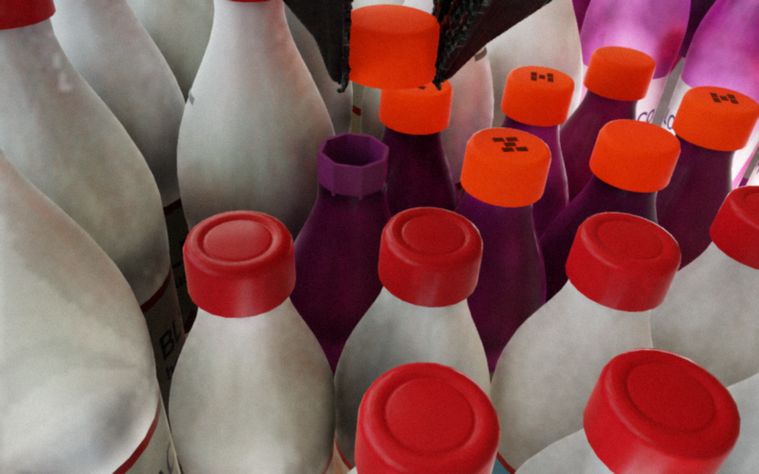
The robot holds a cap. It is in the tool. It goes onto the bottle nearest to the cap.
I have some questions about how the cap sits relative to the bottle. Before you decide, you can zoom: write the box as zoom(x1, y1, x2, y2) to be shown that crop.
zoom(260, 0, 480, 220)
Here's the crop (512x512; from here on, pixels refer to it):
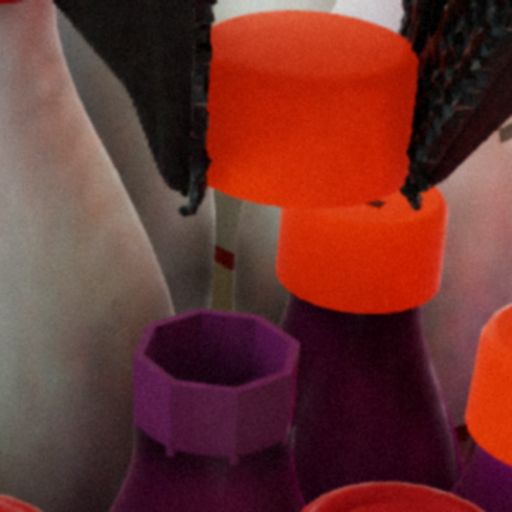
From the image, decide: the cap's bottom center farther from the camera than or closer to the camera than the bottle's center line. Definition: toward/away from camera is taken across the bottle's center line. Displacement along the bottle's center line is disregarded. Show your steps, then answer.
Bottom at (299, 161), bottle at (217, 348)
Gap along the axis ≈ 29.8 mm
Pushed straight on, it lands at (285, 356)
Its miss has a component of 3.8 px closer to the camera
Scale that way ≈ 3.39 px/mm
Offset = 3.8 / 3.39 = 1.1 mm
Answer: closer
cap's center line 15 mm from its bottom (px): (306, 48)
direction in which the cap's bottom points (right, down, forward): [-0.05, 0.79, 0.61]
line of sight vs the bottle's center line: 61°
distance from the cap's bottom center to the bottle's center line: 10.1 mm
